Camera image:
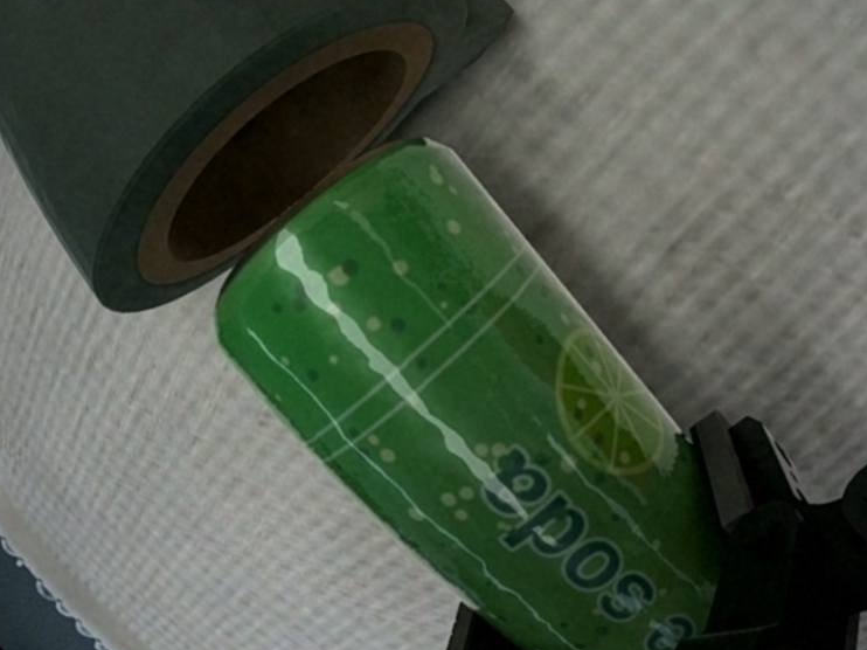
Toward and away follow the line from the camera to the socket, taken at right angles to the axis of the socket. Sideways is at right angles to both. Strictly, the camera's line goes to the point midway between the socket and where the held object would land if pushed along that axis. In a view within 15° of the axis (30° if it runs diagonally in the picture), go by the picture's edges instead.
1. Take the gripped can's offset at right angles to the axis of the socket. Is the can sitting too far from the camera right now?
No
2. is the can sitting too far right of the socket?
no
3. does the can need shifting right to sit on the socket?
yes
